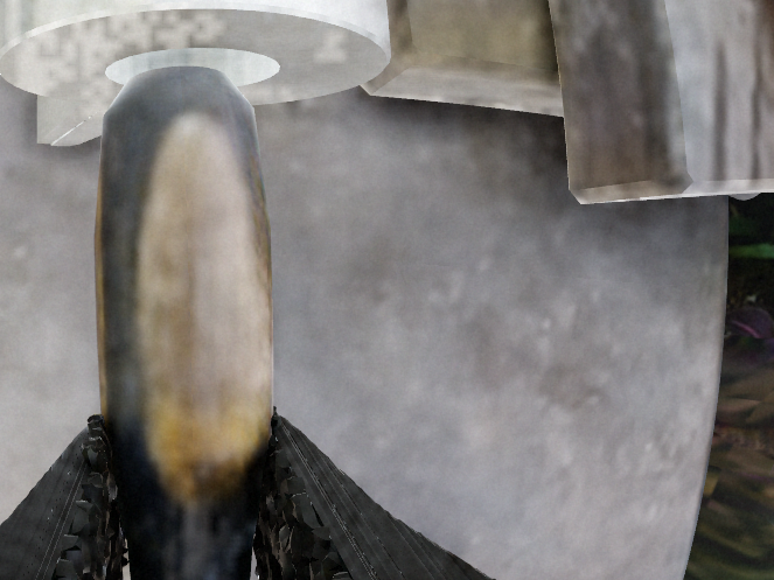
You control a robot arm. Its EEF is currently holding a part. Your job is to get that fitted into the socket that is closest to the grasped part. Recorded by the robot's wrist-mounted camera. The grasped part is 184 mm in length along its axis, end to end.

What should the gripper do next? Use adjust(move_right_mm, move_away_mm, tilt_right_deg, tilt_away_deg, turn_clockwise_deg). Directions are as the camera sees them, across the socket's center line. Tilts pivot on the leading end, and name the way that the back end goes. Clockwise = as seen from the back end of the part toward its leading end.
adjust(2.2, 5.5, -1, 6, 0)
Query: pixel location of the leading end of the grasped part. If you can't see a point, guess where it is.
(177, 77)
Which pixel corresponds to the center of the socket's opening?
(192, 72)
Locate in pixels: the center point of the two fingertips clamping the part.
(186, 447)
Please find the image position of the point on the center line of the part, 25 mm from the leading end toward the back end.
(182, 252)
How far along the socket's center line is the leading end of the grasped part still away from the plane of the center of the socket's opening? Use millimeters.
2.1 mm
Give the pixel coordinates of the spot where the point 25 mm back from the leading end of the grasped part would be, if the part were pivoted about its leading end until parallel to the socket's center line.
(180, 253)
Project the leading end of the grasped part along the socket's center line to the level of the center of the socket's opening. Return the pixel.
(177, 62)
